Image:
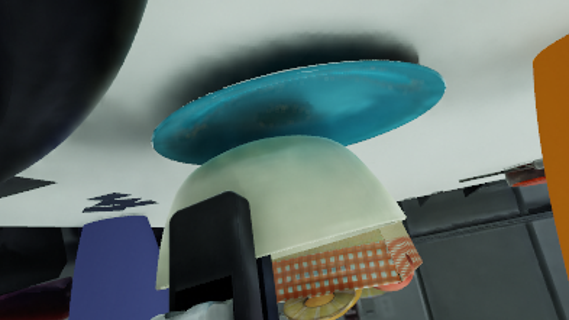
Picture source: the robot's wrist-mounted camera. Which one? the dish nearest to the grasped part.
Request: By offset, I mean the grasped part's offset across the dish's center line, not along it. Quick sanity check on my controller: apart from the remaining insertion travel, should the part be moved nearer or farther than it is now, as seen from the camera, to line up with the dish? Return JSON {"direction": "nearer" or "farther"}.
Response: {"direction": "nearer"}

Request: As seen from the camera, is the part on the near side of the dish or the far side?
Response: far

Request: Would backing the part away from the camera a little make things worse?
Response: Yes

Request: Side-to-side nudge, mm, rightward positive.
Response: 16.7 mm

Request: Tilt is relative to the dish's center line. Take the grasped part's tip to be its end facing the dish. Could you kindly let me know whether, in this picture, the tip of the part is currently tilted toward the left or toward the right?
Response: The tip is tilted toward the left.

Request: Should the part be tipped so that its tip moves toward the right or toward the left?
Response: Its tip should move toward the right.

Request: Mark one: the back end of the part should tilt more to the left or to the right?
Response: left
